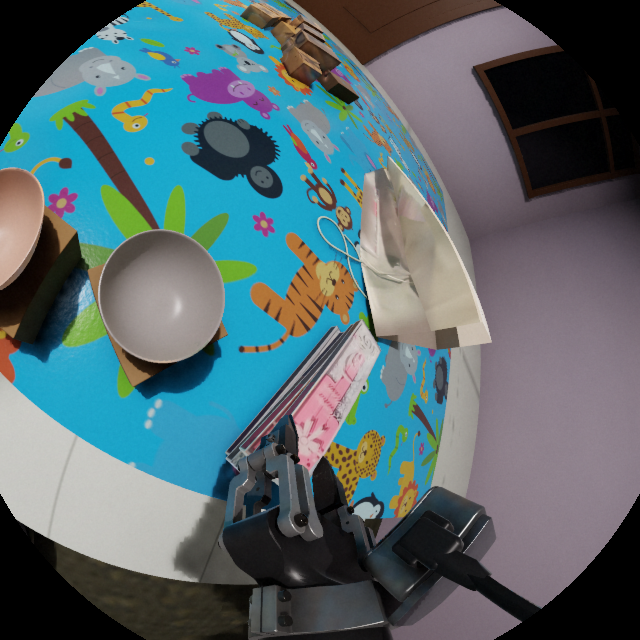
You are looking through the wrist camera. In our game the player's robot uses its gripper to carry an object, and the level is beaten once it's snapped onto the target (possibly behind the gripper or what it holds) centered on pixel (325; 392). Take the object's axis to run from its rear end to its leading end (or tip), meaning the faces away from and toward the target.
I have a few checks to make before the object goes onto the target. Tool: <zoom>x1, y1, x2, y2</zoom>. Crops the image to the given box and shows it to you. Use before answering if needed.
<zoom>190, 270, 500, 580</zoom>
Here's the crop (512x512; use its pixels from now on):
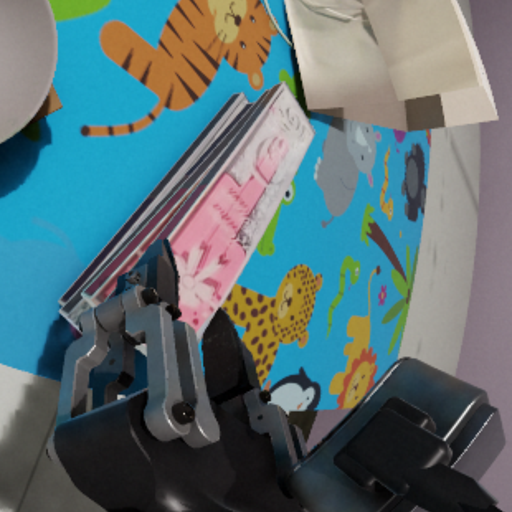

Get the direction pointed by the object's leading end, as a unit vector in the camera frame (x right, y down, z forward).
[-0.70, 0.33, 0.63]

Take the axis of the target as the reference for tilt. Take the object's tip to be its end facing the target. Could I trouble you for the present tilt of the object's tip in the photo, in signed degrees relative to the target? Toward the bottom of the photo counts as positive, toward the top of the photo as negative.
+10°

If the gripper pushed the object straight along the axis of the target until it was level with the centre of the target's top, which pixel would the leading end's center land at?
(212, 200)

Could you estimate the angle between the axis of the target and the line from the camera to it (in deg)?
47°

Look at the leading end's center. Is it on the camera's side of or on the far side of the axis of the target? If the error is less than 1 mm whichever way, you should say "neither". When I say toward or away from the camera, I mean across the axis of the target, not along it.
Camera's side

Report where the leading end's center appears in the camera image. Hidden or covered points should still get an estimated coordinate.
(230, 201)

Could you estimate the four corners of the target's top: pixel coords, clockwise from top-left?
(278, 86), (302, 137), (144, 353), (90, 299)

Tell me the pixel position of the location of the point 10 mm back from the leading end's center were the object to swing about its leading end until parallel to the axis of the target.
(243, 202)

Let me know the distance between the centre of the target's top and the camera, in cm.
26.5 cm

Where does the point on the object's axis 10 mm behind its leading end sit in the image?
(243, 199)

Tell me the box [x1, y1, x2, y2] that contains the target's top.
[90, 86, 302, 353]

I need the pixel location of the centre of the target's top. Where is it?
(223, 202)
